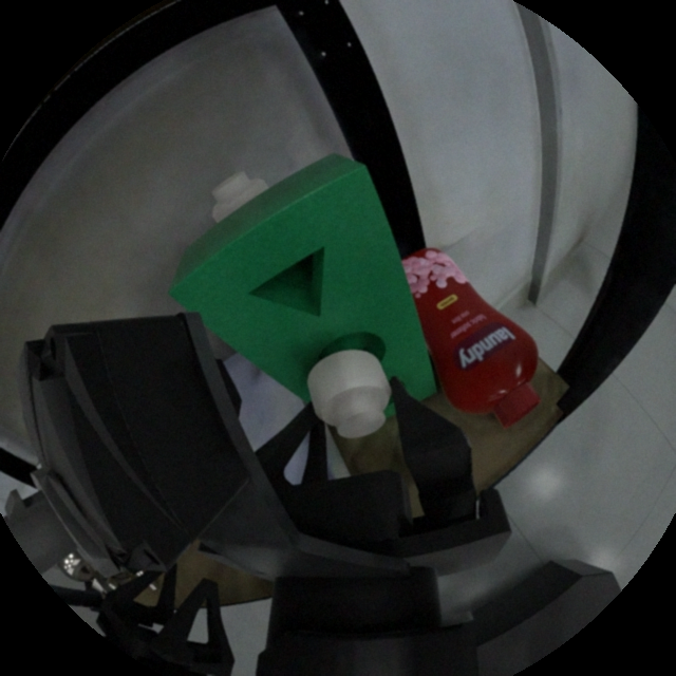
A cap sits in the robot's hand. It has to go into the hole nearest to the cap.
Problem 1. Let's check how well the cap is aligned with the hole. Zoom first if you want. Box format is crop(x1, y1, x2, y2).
crop(260, 300, 450, 490)
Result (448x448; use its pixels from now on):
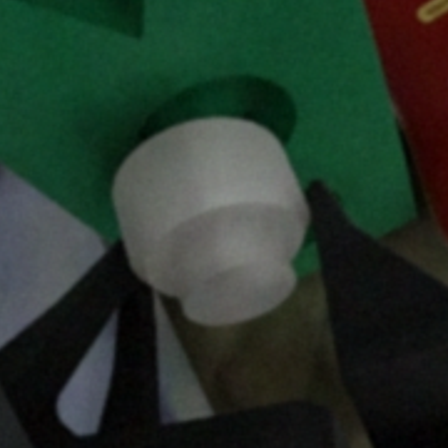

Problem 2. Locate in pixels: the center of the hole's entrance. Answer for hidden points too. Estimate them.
(217, 139)

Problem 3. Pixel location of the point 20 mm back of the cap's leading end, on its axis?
(223, 248)

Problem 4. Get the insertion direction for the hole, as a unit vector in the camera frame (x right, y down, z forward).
[-0.28, -0.70, 0.66]

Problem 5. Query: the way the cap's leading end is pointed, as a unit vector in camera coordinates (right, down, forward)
[-0.24, -0.65, 0.72]

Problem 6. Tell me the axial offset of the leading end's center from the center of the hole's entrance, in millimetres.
12.9

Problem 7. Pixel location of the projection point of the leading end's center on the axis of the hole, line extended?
(233, 177)

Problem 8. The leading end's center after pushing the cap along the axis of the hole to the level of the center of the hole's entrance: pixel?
(187, 145)

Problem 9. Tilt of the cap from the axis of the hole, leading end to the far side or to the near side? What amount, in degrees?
5.0° to the far side

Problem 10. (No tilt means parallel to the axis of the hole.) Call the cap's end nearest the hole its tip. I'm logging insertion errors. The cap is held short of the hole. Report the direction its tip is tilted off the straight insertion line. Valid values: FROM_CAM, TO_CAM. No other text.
FROM_CAM

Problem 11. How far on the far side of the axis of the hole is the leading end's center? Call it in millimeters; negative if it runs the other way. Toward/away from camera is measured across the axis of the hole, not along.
-2.5

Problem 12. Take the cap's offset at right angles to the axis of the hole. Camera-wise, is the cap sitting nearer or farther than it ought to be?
nearer

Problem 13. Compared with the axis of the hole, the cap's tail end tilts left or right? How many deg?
1.4° left
